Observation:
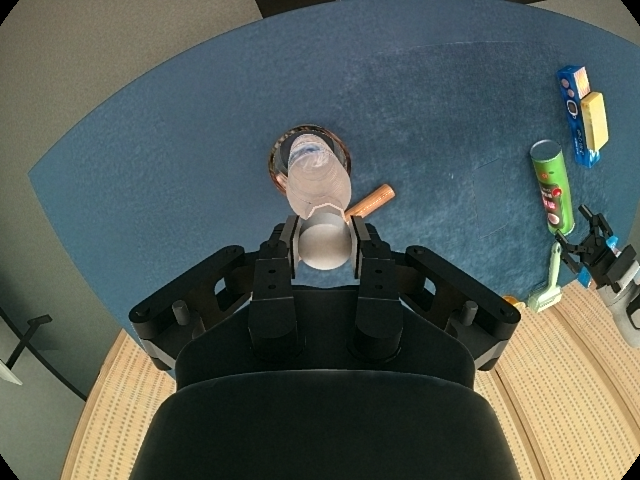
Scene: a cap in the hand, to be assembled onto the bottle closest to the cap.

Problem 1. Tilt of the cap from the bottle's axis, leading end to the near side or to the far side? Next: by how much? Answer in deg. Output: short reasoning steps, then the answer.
Leading end at (324, 235)
10 mm back along its center line: (324, 245)
If it were straight, that would be at (326, 244)
The difference has a component of 0.3 px to the far side
At about 1.53 px/mm, that's 0.3 / 1.53 = 0.2 mm
Its rear end leans asin(0.2 / 10) = 1° that way, so its leading end points to the near side
Final answer: near side, 1 degree
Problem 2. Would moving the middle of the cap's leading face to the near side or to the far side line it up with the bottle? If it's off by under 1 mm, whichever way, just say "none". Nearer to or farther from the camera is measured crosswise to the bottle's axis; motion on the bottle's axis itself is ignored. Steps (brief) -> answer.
Leading end at (324, 235), bottle at (326, 221)
Gap along the axis ≈ 9.8 mm
Pushed straight on, it lands at (323, 228)
Its miss has a component of 6.0 px to the far side
Scale that way ≈ 1.44 px/mm
Offset = 6.0 / 1.44 = 4.2 mm
Final answer: near side
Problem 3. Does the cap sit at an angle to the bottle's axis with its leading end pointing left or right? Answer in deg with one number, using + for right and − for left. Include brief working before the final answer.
Leading end at (324, 235)
10 mm back along its center line: (324, 245)
If it were straight, that would be at (326, 244)
The difference has a component of 1.7 px left
At about 1.79 px/mm, that's 1.7 / 1.79 = 0.9 mm
Its rear end leans asin(0.9 / 10) = 5° that way, so its leading end points right
Final answer: 5
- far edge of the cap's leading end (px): (329, 256)
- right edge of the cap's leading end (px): (350, 231)
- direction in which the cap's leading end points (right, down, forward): [0.01, -0.53, 0.85]
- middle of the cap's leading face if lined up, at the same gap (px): (328, 228)
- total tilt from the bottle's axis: 6 degrees
